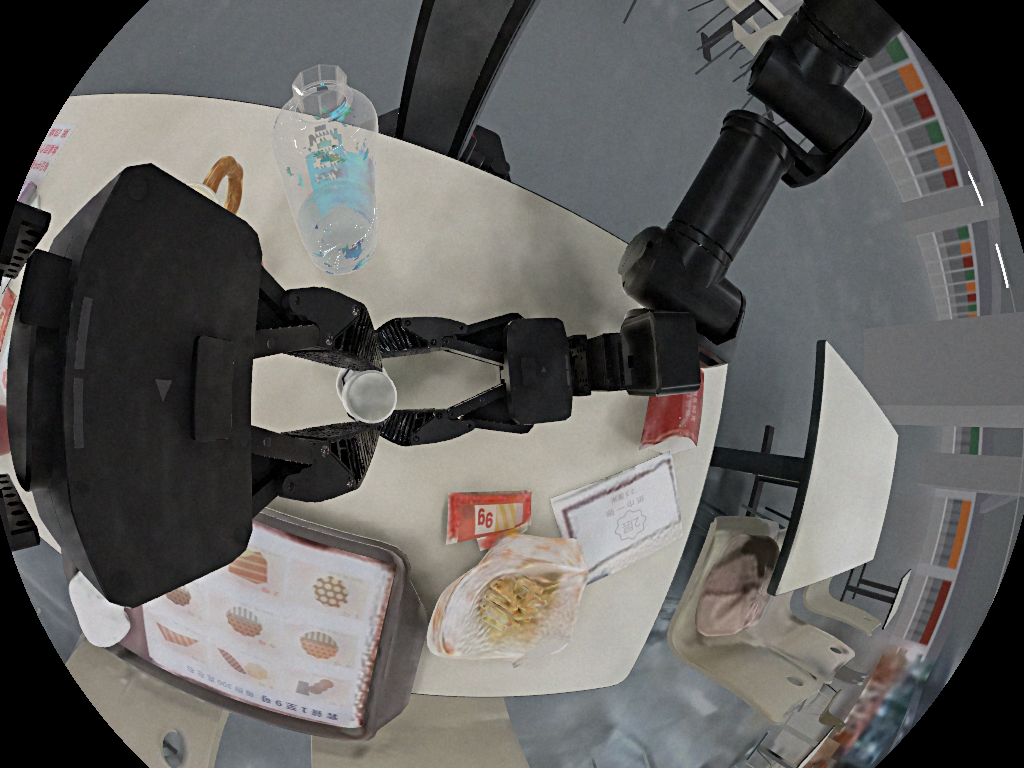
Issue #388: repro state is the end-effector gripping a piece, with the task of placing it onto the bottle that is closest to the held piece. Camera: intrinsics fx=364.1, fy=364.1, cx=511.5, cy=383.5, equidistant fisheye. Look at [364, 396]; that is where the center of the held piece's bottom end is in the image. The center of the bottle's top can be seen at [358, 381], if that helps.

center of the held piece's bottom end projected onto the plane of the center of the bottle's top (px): [365, 396]
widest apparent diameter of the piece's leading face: 47 px
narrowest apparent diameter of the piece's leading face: 45 px

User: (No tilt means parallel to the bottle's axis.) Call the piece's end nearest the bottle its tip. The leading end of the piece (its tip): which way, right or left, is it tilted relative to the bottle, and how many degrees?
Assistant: Left, 11°

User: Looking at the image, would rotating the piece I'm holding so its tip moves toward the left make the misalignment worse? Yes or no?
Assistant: Yes
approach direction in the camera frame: [-0.35, 0.04, 0.94]
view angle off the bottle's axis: 5 deg
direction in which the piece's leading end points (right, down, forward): [-0.53, 0.03, 0.85]

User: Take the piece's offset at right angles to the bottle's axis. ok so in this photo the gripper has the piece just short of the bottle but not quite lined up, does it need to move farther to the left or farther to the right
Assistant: farther to the left

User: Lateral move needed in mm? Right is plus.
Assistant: -4.4 mm
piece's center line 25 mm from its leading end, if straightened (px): [362, 396]

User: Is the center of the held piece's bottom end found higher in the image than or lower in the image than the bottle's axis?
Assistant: lower

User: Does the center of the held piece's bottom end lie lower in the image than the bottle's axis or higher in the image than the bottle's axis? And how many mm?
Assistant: lower, 9.1 mm
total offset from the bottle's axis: 10.2 mm
